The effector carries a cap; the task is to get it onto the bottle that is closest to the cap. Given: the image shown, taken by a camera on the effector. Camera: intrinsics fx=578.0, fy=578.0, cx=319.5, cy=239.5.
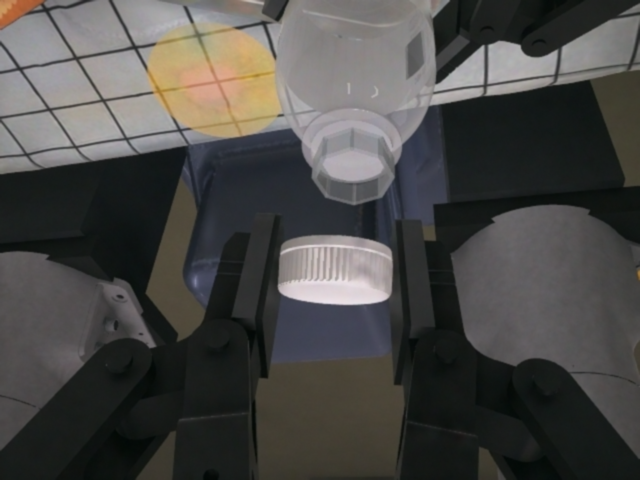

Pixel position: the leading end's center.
(336, 250)
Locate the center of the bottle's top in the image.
(353, 177)
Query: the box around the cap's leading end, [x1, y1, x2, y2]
[280, 234, 392, 263]
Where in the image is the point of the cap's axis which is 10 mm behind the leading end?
(334, 287)
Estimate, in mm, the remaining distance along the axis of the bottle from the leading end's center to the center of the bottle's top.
28.7 mm
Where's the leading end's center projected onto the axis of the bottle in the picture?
(349, 255)
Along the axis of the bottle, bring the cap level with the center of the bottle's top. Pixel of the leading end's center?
(340, 172)
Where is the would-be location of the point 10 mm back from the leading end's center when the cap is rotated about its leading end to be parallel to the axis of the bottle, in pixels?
(334, 281)
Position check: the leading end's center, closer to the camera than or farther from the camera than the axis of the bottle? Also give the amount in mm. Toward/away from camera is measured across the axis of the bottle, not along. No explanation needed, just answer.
closer, 1.8 mm
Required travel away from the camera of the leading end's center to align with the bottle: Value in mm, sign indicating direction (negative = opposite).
1.8
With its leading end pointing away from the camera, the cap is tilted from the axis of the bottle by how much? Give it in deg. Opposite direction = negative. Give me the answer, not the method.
-22.4
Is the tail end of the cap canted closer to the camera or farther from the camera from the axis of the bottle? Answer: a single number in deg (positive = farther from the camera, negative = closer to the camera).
22.4
